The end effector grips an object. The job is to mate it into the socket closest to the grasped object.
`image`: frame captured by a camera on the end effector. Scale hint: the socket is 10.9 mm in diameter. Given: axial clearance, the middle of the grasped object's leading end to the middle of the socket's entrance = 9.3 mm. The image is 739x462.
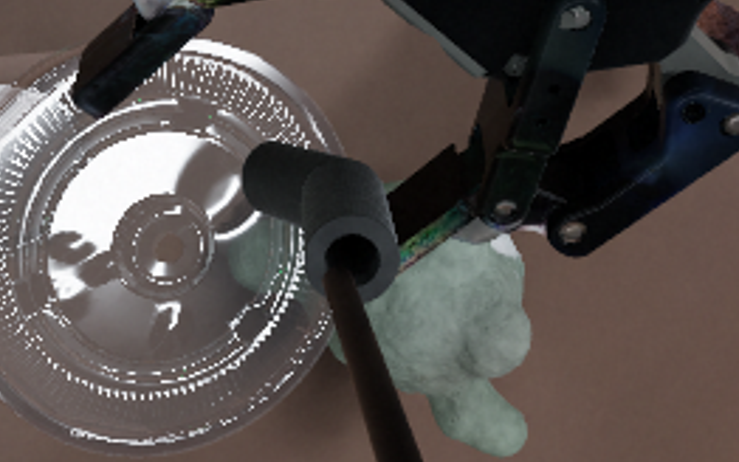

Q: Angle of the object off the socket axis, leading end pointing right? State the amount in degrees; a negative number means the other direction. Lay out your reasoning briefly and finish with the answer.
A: Leading end at [337, 280]
50 mm back along its center line: [366, 363]
If it were straight, that would be at [350, 385]
The difference has a component of 19.0 px right
At about 6.45 px/mm, that's 19.0 / 6.45 = 2.9 mm
Its back end leans asin(2.9 / 50) = 3° that way, so its leading end points left
Answer: -3
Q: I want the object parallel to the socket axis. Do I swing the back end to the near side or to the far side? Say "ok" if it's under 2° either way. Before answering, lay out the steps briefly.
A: Leading end at [337, 280]
50 mm back along its center line: [366, 363]
If it were straight, that would be at [350, 385]
The difference has a component of 18.6 px to the near side
At about 5.92 px/mm, that's 18.6 / 5.92 = 3.1 mm
Its back end leans asin(3.1 / 50) = 4° that way, so its leading end points to the far side
Answer: Far side
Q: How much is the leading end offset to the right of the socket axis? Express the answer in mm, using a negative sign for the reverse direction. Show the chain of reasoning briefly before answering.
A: Leading end at [337, 280], socket at [352, 260]
Gap along the axis ≈ 9.3 mm
Pushed straight in, it lands at [336, 265]
Its miss has a component of 16.8 px left
Scale that way ≈ 5.18 px/mm
Offset = 16.8 / 5.18 = 3.2 mm
Answer: -3.2
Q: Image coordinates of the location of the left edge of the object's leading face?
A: [322, 283]
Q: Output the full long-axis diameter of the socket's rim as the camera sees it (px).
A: 57 px
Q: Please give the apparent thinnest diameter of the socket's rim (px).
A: 53 px
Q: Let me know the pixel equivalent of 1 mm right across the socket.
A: 5.2
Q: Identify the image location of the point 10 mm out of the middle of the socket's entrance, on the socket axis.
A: [354, 277]
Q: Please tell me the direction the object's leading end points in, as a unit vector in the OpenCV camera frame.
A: [-0.20, -0.21, 0.96]
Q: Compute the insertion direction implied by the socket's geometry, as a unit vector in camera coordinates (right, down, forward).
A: [-0.15, -0.27, 0.95]
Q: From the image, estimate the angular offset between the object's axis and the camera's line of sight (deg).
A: 16°
